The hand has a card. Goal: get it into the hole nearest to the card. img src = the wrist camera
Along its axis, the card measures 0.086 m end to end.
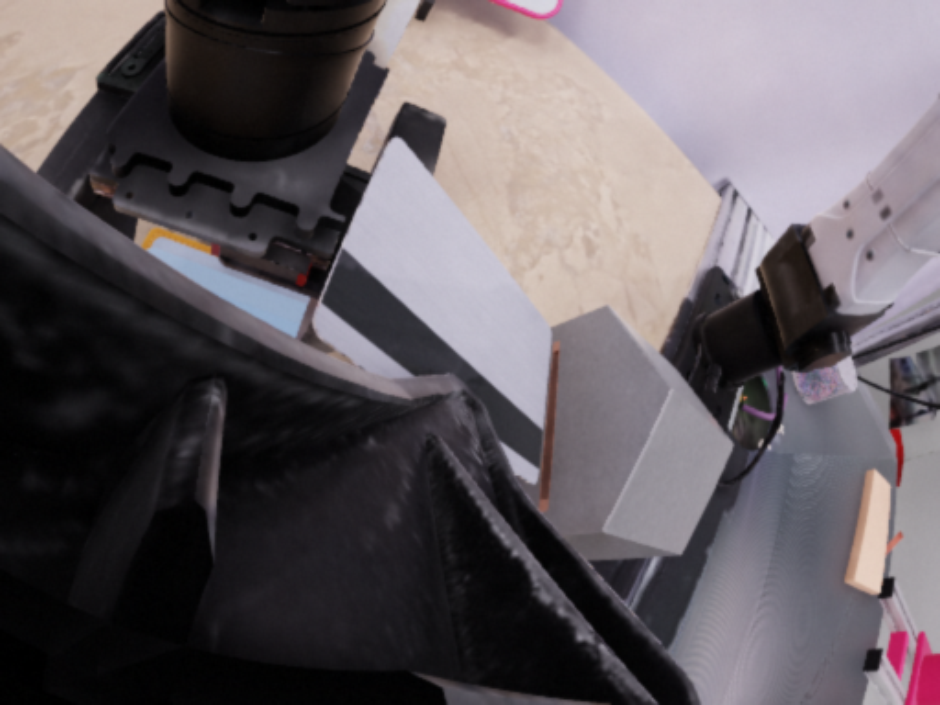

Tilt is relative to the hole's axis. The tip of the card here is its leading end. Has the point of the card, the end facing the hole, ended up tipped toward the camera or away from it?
Away from it

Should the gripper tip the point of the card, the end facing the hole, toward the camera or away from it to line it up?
Toward the camera

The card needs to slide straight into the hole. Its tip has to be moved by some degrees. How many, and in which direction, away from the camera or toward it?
11.8 degrees, toward the camera.

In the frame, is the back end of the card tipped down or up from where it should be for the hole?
up

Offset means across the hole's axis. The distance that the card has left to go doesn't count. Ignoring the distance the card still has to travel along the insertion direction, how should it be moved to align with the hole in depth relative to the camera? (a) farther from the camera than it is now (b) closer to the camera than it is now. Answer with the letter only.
a

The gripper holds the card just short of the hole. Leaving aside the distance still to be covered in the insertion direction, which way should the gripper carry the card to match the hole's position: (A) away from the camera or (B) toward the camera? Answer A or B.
A
